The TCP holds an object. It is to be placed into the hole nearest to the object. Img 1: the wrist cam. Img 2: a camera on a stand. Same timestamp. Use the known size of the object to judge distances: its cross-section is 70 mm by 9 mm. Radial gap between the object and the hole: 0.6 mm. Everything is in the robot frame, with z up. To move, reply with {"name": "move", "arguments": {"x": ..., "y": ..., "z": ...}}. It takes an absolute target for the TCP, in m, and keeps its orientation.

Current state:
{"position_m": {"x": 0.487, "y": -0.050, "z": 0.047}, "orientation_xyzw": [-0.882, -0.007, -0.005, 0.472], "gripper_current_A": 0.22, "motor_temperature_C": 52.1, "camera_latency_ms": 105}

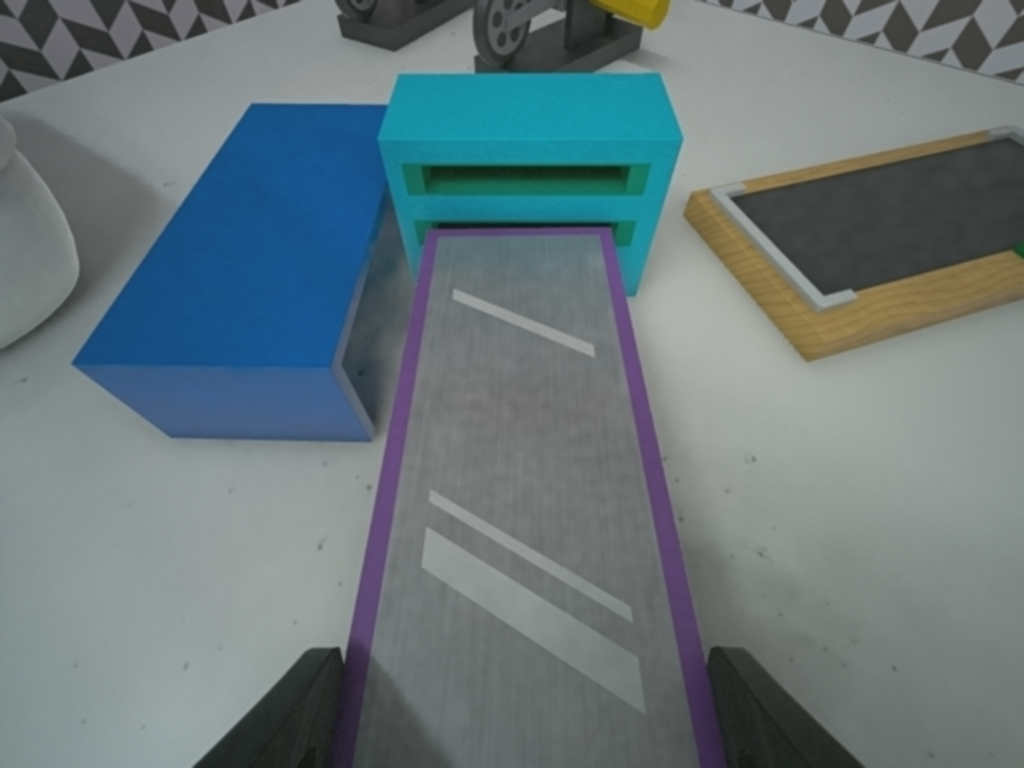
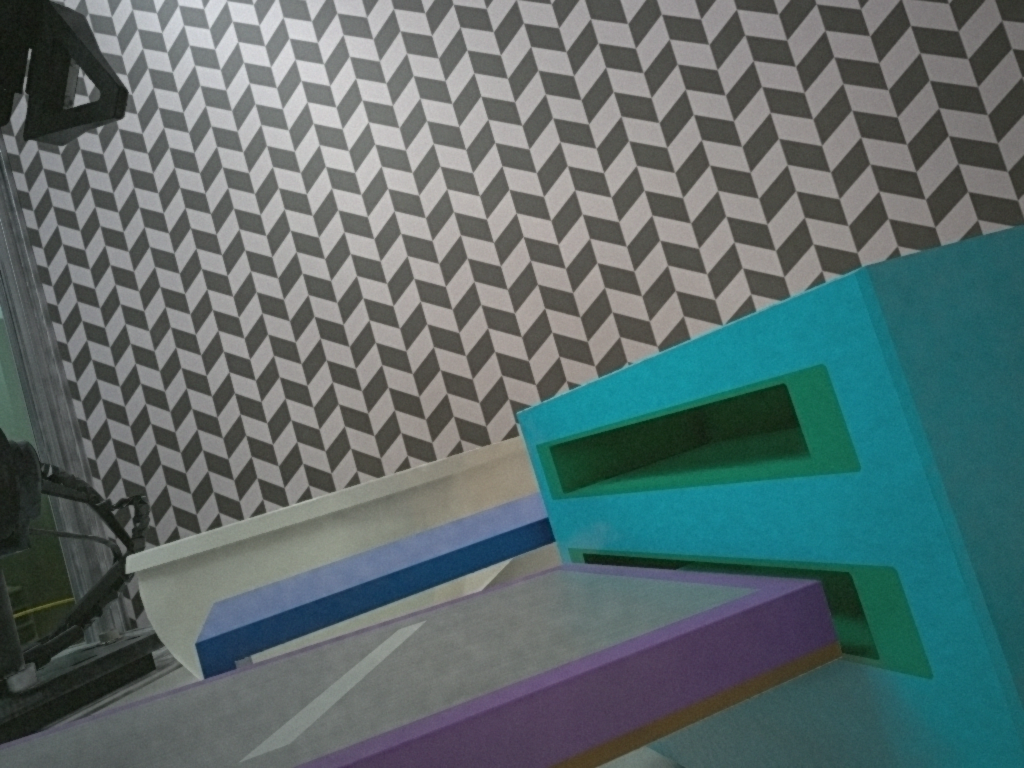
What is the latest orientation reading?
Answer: [-0.882, -0.007, -0.005, 0.472]
